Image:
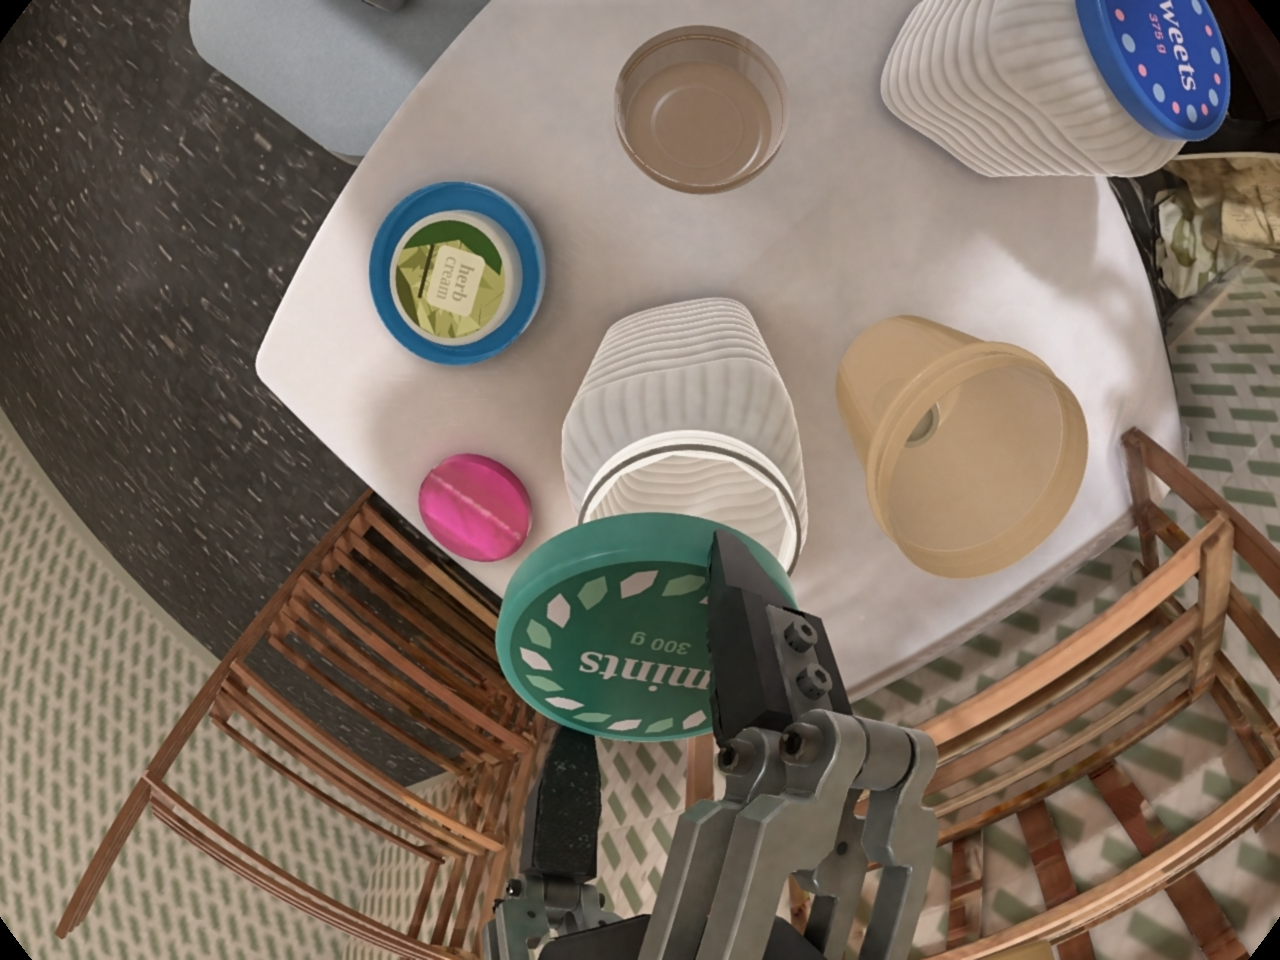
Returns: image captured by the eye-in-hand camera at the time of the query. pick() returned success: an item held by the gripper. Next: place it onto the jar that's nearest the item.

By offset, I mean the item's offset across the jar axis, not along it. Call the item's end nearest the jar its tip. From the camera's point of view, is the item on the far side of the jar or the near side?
The near side
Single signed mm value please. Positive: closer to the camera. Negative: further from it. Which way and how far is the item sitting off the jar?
5.0
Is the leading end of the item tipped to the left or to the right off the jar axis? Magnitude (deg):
Left, 5 degrees
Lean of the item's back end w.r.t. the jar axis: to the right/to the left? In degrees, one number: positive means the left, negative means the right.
-5
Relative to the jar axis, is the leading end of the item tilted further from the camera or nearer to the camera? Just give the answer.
Nearer
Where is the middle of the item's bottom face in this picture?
[649, 633]
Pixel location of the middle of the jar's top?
[688, 548]
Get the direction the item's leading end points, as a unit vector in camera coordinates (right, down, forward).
[0.00, -0.53, 0.85]
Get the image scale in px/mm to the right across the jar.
2.7
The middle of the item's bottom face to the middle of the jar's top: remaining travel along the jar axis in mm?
50.1 mm
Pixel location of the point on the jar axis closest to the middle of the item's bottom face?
[687, 646]
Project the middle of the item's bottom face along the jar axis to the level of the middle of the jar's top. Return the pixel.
[658, 536]
